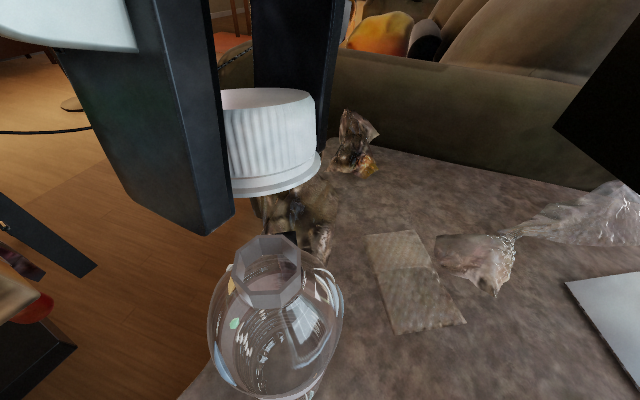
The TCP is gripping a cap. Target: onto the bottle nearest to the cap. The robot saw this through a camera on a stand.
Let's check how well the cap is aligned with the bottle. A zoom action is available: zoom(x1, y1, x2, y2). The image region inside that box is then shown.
zoom(100, 50, 410, 360)
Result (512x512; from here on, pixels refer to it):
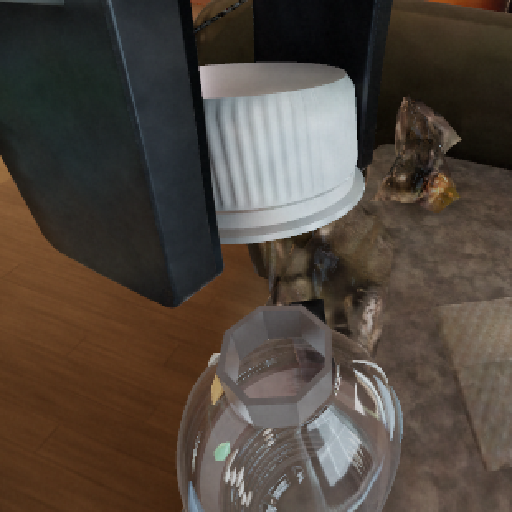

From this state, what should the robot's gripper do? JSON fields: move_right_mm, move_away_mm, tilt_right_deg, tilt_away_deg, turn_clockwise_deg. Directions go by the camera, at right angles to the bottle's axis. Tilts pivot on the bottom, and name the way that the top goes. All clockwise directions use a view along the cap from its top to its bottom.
{"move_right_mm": -2.2, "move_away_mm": -4.4, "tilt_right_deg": 0, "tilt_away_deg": -14, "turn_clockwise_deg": 0}
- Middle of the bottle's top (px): [276, 349]
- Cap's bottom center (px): [260, 190]
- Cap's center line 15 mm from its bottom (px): [241, 81]
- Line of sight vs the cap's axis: 67 degrees
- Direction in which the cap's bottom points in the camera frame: [0.02, 0.84, 0.54]
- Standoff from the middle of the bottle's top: 3.74 cm
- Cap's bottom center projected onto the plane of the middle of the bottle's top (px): [283, 329]
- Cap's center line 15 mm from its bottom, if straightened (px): [244, 89]
